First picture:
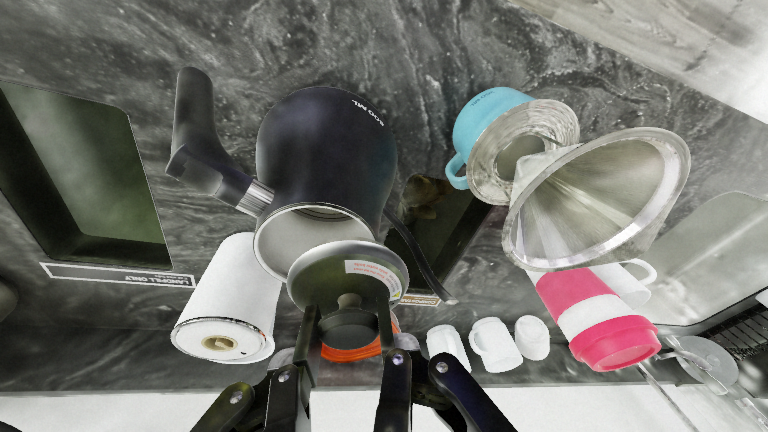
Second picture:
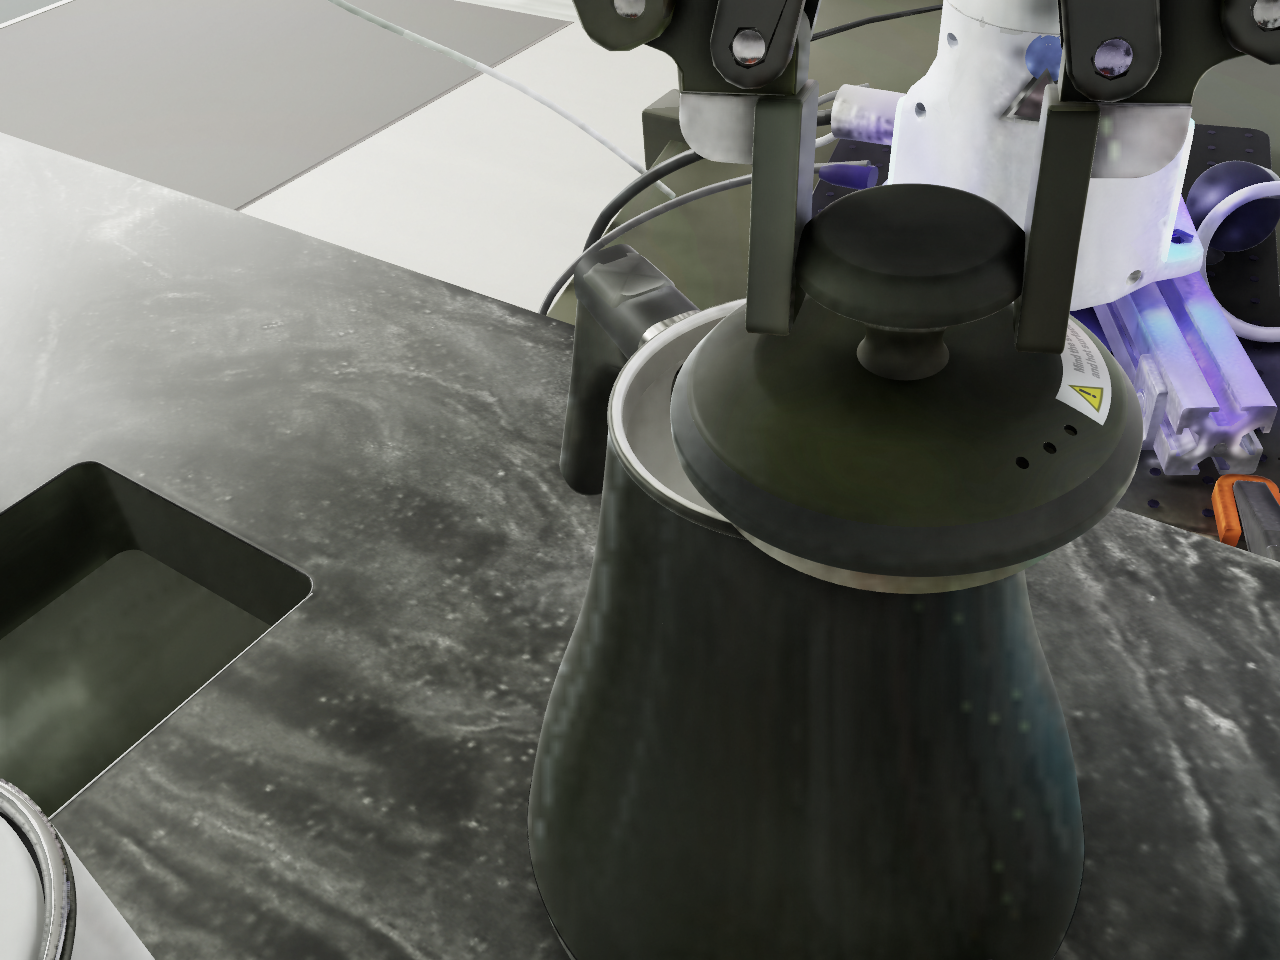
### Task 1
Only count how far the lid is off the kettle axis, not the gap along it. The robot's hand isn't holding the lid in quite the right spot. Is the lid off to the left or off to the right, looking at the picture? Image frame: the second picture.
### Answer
It's off to the right.
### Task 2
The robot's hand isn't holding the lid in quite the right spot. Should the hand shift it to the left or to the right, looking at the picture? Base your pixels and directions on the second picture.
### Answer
It should shift it to the left.
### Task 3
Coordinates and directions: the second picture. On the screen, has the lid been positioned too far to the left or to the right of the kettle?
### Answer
It has been positioned too far to the right.
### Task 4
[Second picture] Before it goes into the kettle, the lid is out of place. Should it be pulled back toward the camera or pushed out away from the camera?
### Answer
Pushed out
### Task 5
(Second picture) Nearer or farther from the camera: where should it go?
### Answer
farther
